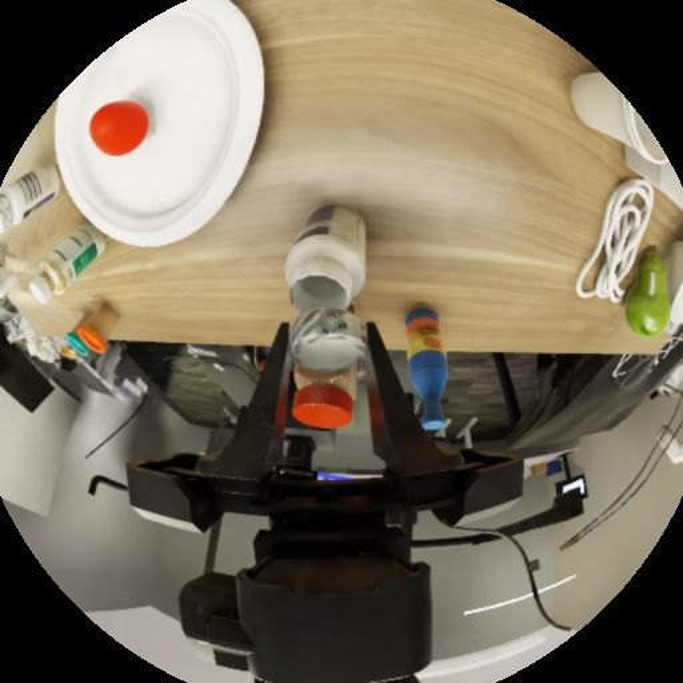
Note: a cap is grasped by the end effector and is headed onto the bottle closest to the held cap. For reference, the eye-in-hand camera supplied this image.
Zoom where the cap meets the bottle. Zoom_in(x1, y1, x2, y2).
zoom_in(250, 240, 390, 380)
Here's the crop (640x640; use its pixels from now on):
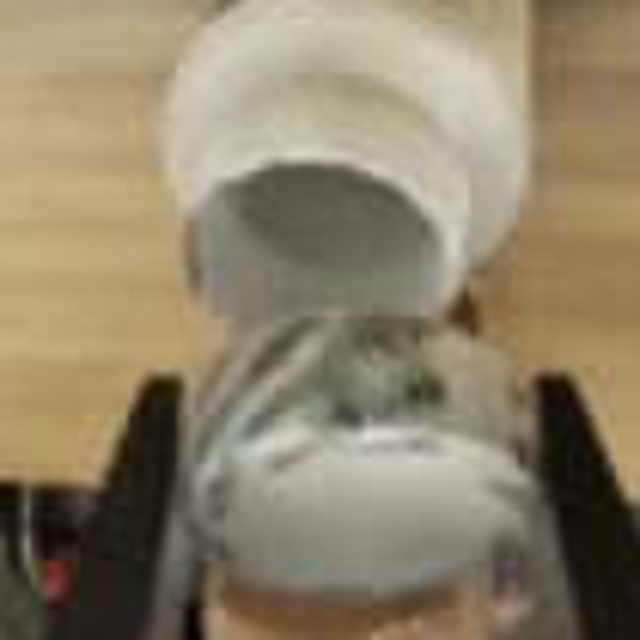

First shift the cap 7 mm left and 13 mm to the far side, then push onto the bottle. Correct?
Not yet. That move goes the wrong way. Tilt the cap's rear end 8.8° left and 9.5° to the near side, pivoting on its leading end. Move the cap 7 mm left and 13 mm to the near side. Then push it straight on.

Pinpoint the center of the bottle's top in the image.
(320, 266)

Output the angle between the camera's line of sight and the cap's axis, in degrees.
57.0

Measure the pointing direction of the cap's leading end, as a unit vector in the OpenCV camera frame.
[-0.05, -0.87, 0.50]

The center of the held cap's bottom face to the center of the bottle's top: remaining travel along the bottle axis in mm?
7 mm

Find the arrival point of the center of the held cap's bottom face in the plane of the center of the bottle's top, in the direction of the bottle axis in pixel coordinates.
(362, 357)

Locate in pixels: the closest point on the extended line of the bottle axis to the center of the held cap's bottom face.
(311, 309)

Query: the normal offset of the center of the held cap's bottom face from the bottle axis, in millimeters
14
